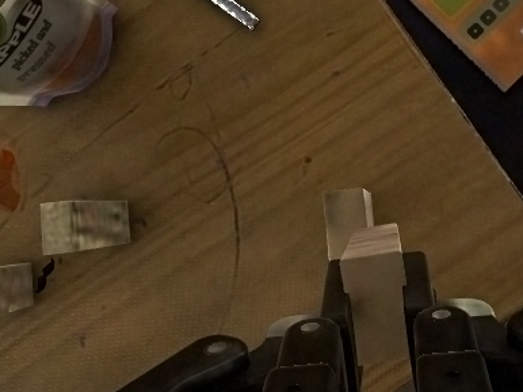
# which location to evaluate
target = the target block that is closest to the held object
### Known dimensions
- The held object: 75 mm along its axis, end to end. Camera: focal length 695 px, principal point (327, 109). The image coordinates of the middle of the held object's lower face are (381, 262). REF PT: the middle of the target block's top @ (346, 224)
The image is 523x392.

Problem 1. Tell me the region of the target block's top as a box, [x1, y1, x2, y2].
[321, 187, 370, 261]
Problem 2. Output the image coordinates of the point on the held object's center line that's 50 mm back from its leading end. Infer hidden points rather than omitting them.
(381, 287)
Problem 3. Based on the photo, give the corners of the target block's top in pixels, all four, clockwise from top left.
(321, 191), (363, 187), (370, 257), (328, 261)
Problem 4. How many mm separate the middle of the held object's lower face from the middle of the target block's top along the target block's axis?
Hard to tell from nearly end-on: roughly 0 to 19 mm. A side view would settle it.
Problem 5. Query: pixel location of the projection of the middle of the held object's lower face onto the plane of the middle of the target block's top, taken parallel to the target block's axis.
(381, 259)
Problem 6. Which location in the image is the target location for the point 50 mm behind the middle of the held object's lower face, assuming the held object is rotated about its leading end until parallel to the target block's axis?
(378, 280)
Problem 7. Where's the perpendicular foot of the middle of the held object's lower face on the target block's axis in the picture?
(344, 225)
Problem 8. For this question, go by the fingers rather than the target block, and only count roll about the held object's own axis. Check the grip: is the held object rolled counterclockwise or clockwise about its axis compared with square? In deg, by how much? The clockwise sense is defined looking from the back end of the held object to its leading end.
counterclockwise, 3°
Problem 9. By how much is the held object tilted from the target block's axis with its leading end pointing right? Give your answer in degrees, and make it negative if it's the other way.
-1
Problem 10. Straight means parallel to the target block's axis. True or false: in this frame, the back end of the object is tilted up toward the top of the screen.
False
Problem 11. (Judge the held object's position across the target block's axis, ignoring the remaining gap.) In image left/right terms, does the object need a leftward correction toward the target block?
Yes
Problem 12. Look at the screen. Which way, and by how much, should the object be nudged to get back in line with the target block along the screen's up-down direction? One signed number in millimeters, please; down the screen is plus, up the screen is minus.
-12 mm
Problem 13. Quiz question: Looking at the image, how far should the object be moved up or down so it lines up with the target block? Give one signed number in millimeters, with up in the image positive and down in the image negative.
+12 mm
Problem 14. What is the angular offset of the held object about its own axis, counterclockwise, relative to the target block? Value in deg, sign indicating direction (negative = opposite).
+3
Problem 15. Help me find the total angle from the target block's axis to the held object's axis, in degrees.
2°
